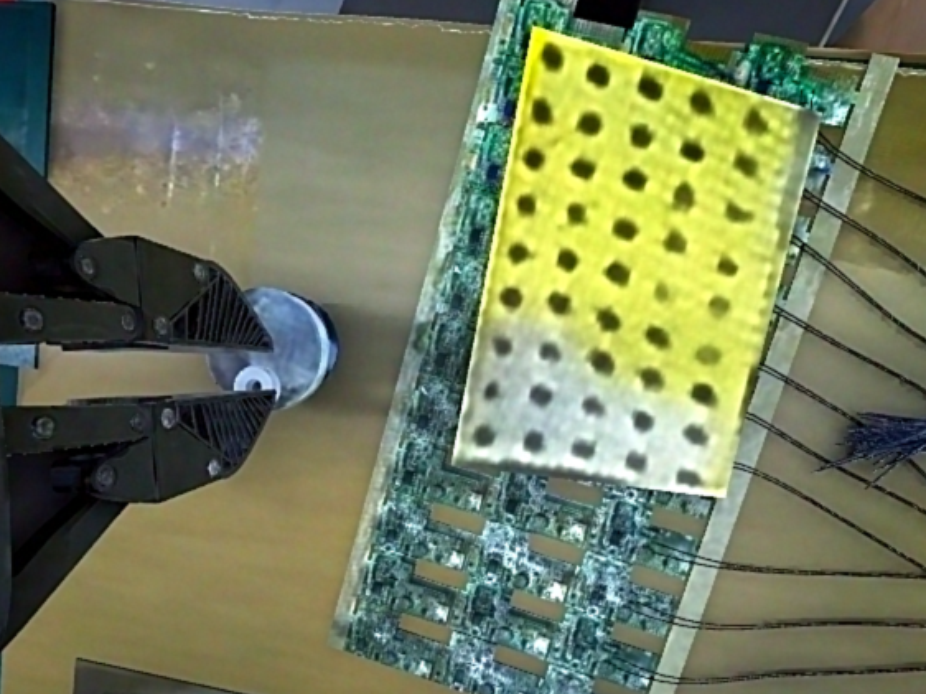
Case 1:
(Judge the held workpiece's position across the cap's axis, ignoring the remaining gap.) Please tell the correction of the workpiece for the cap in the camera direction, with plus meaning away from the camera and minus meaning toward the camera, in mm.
+2.1 mm

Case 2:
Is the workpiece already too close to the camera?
Yes

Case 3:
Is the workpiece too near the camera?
Yes

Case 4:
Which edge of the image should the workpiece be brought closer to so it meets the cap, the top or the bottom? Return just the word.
top

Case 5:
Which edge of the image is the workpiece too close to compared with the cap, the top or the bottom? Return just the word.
bottom
